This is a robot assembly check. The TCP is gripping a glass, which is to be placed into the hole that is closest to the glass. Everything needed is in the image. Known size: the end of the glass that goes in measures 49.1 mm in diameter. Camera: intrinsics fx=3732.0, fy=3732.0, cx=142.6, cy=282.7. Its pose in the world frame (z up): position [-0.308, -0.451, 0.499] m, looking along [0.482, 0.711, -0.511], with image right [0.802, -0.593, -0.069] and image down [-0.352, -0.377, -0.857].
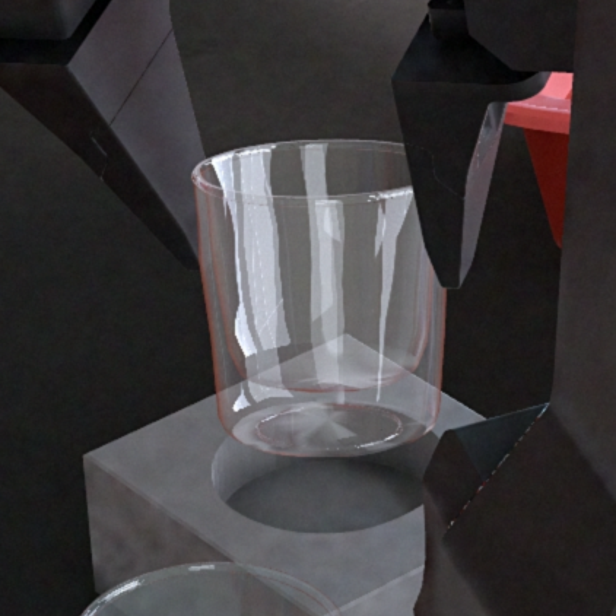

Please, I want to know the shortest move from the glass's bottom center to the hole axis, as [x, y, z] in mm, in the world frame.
[-1.1, -0.8, 0.0]
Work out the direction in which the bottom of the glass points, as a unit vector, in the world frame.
[-0.19, -0.21, -0.96]
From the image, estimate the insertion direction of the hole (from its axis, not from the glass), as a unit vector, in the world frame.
[0.00, 0.00, -1.00]
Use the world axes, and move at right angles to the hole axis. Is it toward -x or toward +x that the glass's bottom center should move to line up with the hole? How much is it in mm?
-x, 1 mm
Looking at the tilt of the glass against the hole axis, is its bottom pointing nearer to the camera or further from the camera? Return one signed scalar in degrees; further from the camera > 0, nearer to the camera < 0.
-16
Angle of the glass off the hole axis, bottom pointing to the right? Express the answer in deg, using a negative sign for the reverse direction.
-1
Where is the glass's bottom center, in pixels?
(329, 430)
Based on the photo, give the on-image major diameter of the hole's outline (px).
237 px
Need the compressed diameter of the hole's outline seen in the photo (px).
130 px
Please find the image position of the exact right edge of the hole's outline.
(448, 460)
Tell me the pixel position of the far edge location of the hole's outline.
(325, 401)
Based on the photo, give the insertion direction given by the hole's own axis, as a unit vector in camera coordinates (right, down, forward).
[0.07, 0.86, 0.51]
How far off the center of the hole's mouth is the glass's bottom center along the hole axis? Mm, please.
8 mm
